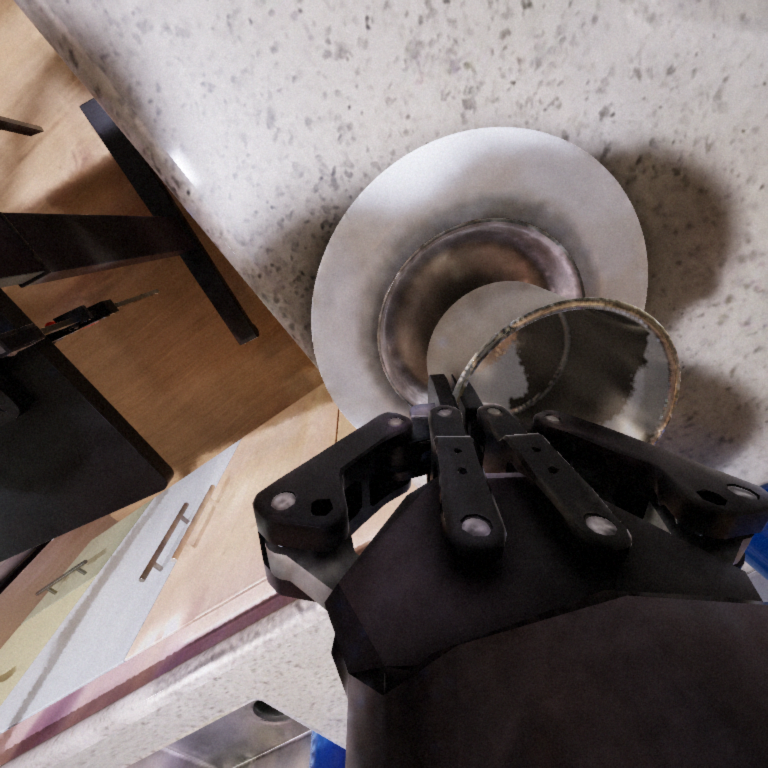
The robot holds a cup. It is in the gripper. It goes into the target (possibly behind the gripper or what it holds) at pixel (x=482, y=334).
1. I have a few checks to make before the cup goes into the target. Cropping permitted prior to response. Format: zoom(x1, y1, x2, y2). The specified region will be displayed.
zoom(310, 180, 690, 560)
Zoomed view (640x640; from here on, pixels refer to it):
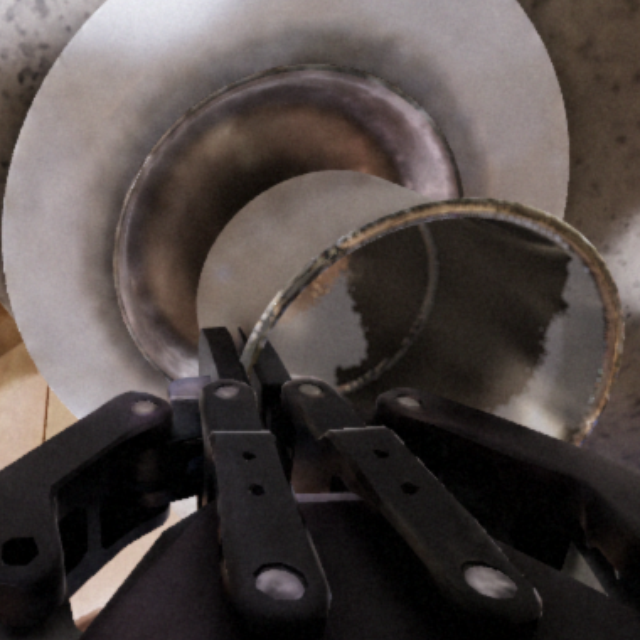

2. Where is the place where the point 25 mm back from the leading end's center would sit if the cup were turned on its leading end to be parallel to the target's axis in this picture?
x=343, y=318

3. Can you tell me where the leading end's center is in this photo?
x=315, y=294

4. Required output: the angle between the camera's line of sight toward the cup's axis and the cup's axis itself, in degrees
28.9

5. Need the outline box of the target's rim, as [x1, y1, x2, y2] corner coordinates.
[119, 72, 459, 408]

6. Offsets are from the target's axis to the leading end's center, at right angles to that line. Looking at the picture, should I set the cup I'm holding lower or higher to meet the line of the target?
higher

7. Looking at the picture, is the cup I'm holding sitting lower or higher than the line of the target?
lower

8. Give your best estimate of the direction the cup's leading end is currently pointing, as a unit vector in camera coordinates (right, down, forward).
[-0.06, -0.41, 0.91]

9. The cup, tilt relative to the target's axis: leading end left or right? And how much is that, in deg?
0.9 degrees right

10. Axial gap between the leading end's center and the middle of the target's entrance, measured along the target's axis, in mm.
3.5 mm

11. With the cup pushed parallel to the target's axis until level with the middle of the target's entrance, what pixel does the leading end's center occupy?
x=312, y=291

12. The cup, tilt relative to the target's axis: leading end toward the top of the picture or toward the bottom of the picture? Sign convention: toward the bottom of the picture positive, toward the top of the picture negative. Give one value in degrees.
-0.1

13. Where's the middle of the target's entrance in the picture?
x=290, y=260

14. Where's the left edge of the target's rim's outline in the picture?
x=119, y=264

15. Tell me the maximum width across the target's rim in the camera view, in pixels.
360

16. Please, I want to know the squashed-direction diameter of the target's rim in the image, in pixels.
313

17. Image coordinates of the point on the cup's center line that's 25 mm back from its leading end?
x=342, y=319

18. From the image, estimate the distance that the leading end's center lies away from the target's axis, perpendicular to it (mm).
15.8

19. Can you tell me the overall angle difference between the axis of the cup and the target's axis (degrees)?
0.9
